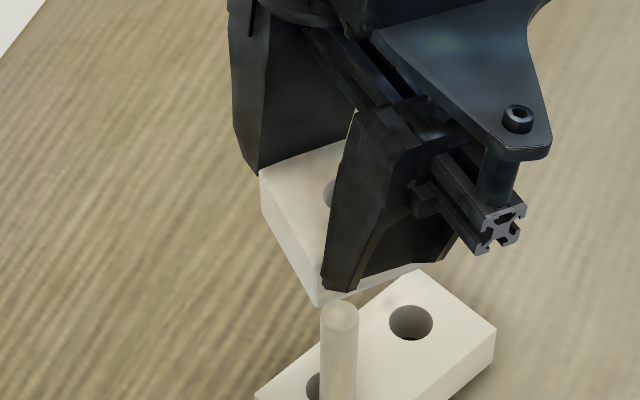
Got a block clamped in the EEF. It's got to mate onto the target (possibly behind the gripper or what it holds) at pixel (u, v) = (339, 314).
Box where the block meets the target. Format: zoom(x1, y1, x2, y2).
zoom(250, 130, 490, 370)
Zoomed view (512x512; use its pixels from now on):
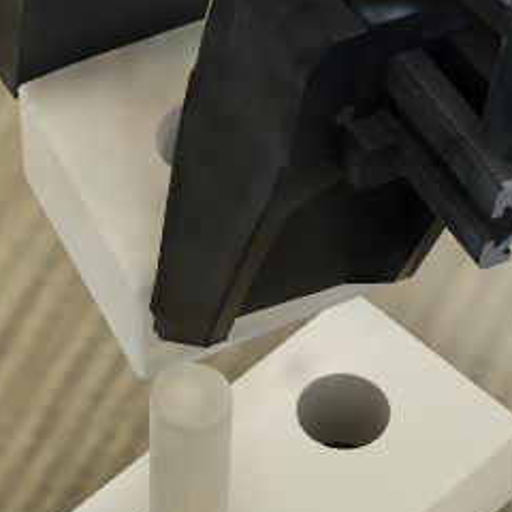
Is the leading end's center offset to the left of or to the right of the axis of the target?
right
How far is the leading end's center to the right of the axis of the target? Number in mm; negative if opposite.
+1
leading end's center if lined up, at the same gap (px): [196, 208]
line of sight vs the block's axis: 39°
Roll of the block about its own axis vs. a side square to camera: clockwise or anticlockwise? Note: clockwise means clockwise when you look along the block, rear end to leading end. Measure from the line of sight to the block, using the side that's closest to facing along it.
anticlockwise
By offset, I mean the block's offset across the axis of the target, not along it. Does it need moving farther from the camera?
Yes.
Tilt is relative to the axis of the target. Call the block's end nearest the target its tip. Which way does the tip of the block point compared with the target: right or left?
Right
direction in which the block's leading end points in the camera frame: [0.03, 0.64, 0.77]
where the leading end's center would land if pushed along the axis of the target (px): [203, 415]
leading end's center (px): [209, 229]
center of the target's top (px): [191, 393]
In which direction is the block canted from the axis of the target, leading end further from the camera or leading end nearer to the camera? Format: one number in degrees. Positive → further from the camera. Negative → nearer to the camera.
0
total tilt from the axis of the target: 2°
